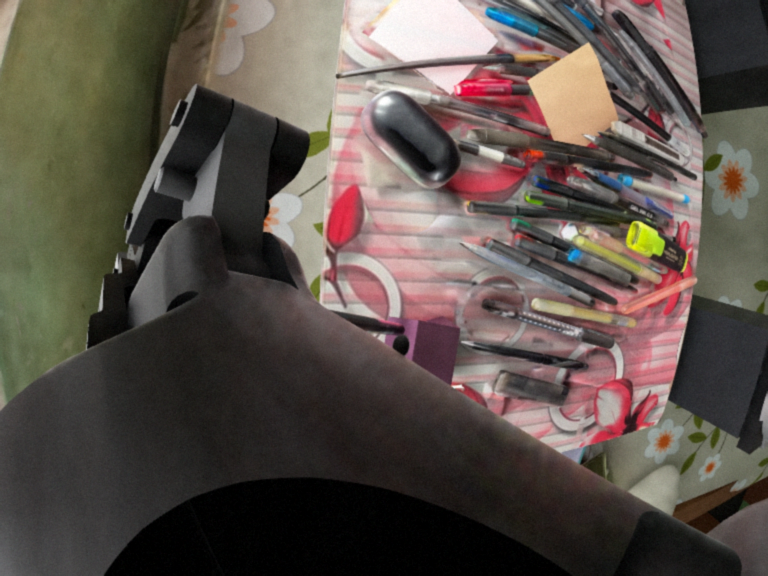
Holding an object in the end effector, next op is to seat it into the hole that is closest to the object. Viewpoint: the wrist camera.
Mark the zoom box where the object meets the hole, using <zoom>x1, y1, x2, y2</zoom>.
<zoom>350, 280, 450, 380</zoom>
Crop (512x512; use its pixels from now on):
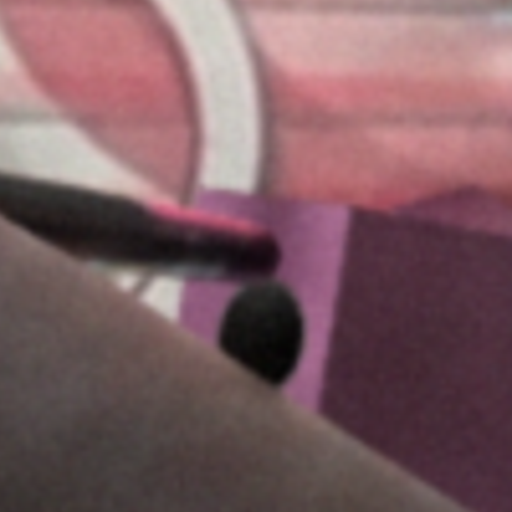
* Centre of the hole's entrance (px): (260, 337)
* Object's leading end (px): (265, 257)
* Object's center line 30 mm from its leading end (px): (69, 225)
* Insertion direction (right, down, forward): [0.71, 0.19, 0.68]
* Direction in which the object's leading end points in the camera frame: [0.74, 0.19, 0.64]
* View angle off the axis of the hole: 43 deg
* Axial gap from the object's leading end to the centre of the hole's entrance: 0.5 mm
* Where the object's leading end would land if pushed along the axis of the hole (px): (268, 257)
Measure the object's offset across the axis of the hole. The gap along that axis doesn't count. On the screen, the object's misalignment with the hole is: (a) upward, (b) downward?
(a) upward
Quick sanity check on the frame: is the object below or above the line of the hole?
Above
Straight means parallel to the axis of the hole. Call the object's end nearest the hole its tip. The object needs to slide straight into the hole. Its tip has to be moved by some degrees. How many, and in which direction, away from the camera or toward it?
3 degrees, away from the camera.
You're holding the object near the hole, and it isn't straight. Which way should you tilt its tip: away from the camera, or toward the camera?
away
